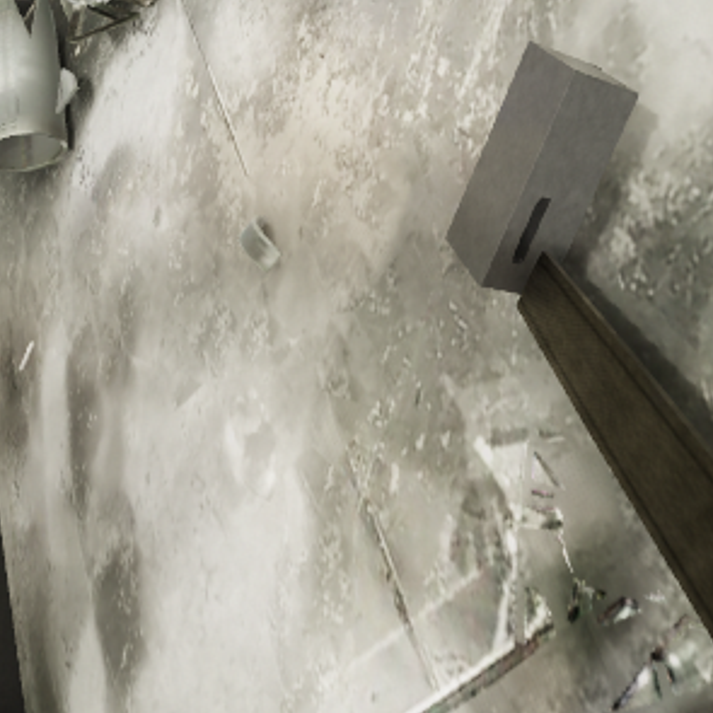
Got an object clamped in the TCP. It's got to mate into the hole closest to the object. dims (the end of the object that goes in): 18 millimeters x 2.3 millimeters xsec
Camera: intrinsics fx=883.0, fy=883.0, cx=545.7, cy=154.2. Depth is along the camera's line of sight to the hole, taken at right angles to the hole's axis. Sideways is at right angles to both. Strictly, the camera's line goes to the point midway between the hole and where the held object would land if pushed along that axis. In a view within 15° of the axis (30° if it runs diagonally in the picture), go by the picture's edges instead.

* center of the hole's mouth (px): [530, 230]
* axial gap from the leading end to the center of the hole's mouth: 2.4 mm
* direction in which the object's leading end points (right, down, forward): [-0.36, -0.39, 0.85]

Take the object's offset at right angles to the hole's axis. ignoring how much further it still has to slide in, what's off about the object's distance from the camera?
it's too far
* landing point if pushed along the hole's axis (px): [528, 275]
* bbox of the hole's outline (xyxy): [512, 197, 549, 264]
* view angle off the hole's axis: 36°
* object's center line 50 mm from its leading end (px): [613, 398]
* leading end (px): [531, 279]

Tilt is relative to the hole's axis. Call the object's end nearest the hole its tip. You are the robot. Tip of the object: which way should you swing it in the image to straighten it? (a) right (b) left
b
